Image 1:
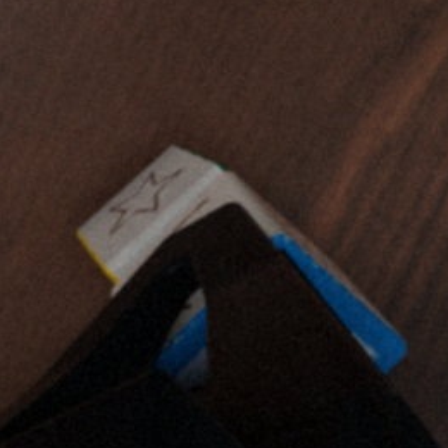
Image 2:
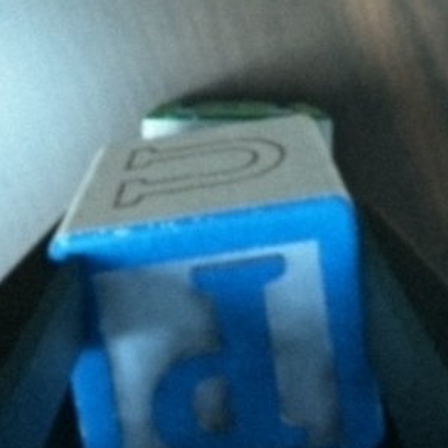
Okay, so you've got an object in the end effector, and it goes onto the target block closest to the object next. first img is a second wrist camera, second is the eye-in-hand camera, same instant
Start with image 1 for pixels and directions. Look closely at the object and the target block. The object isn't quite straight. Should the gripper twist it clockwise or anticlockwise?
clockwise
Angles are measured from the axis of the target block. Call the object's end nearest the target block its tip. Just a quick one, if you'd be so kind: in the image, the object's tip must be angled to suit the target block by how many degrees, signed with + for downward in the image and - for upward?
+7°
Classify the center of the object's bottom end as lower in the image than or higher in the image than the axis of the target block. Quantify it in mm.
2.1 mm higher
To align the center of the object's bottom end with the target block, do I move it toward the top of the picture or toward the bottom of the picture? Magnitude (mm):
2.1 mm down
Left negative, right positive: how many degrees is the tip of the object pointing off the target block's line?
9°
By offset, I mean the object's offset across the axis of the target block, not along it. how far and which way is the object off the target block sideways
1.5 mm left
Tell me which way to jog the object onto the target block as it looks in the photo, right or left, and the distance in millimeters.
Right, 1.5 millimeters
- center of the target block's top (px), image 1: (211, 269)
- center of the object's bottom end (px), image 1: (226, 278)
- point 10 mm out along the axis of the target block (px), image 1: (230, 285)
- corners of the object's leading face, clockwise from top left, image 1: (225, 164), (337, 265), (226, 379), (105, 292)
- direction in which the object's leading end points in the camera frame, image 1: [-0.26, -0.34, 0.90]
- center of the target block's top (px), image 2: (237, 213)
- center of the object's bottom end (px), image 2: (221, 230)
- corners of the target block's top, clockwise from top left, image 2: (142, 114), (331, 114), (333, 313), (140, 314)
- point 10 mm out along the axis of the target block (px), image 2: (239, 228)
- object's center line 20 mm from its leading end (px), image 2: (221, 307)
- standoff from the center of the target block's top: 11.5 mm
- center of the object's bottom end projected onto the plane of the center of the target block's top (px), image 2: (220, 212)
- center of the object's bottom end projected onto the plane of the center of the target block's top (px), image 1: (203, 260)
